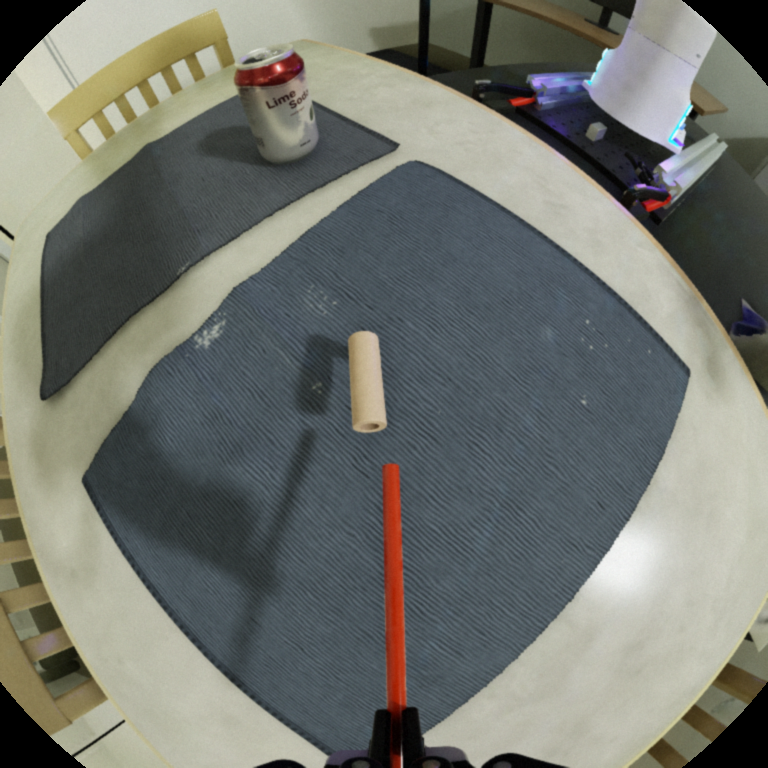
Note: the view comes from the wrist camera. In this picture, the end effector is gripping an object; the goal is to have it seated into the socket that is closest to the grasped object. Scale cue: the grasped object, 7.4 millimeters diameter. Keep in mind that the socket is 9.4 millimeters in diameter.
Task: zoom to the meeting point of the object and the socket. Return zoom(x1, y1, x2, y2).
zoom(310, 380, 470, 540)
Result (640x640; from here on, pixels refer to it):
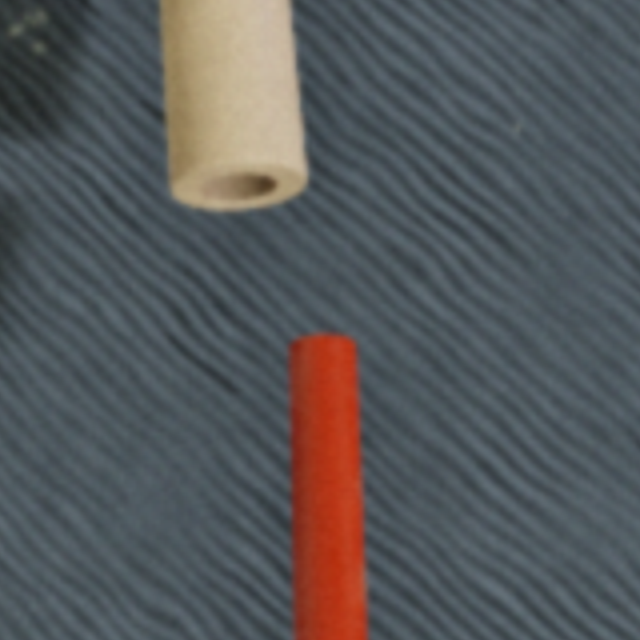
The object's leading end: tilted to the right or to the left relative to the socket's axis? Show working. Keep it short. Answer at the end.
Leading end at [322, 345]
20 mm back along its center line: [327, 522]
If it were straight, that would be at [340, 525]
The difference has a component of 13.4 px to the left
At about 9.56 px/mm, that's 13.4 / 9.56 = 1.4 mm
Its rear end leans asin(1.4 / 20) = 4° that way, so its leading end points to the right
Answer: Right
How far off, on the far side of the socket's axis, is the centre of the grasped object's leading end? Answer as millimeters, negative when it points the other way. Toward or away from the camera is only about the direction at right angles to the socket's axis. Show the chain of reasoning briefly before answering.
Leading end at [322, 345], socket at [239, 187]
Gap along the axis ≈ 21.8 mm
Pushed straight in, it lands at [304, 161]
Its miss has a component of 19.8 px nearer to the camera
Scale that way ≈ 2.98 px/mm
Offset = 19.8 / 2.98 = 6.6 mm
Answer: -6.6
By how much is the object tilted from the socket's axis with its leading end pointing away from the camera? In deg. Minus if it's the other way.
8
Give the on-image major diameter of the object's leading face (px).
67
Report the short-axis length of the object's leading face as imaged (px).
24
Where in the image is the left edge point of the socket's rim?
[200, 190]
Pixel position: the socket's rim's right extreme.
[278, 184]
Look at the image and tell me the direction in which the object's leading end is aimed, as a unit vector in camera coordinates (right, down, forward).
[-0.02, -0.82, 0.57]
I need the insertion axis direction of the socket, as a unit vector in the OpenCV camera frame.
[-0.09, -0.89, 0.46]
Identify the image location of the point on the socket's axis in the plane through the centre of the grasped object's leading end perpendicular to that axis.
[253, 365]
